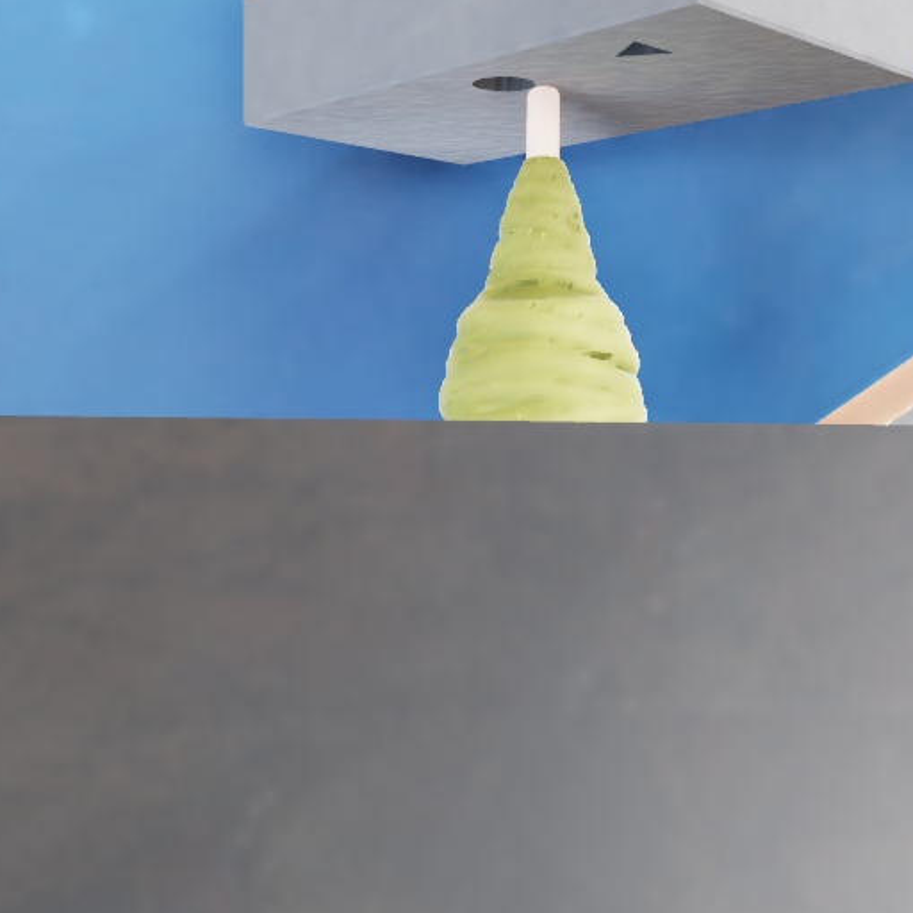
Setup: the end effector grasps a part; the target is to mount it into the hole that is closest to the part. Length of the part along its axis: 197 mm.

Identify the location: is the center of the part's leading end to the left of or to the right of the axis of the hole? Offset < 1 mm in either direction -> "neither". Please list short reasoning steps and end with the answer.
Leading end at (543, 91), hole at (503, 84)
Gap along the axis ≈ 0.5 mm
Pushed straight in, it lands at (543, 87)
Its miss has a component of 39.9 px right
Scale that way ≈ 7.47 px/mm
Offset = 39.9 / 7.47 = 5.3 mm
Answer: right

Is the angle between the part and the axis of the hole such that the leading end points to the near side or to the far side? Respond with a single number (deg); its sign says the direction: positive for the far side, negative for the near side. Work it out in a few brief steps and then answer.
If it were straight, the part would be seen about 77° from end-on
It's seen about 67° from end-on
Its back end leans 77 - 67 = 10° to the near side, so its leading end points to the far side
Answer: 10
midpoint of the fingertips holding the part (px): (534, 839)
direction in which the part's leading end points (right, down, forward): [0.02, -1.00, 0.07]
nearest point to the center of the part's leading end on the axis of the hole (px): (503, 87)
